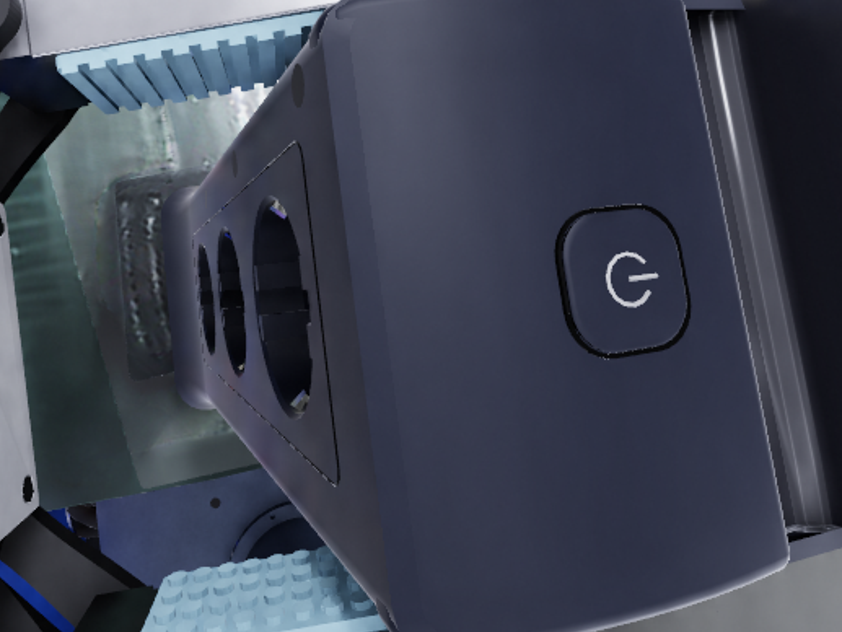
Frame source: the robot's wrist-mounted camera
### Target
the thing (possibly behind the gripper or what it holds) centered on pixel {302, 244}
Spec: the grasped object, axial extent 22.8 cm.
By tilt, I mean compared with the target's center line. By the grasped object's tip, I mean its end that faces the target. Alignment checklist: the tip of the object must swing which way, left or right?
right
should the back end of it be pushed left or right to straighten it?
left
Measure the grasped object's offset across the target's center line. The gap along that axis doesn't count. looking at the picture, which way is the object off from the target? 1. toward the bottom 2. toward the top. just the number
1
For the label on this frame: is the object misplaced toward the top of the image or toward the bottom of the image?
Bottom
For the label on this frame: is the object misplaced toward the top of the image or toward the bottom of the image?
Bottom
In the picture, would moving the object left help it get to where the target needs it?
No
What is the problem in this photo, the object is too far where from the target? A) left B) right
A
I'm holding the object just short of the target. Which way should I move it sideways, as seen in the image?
Right.
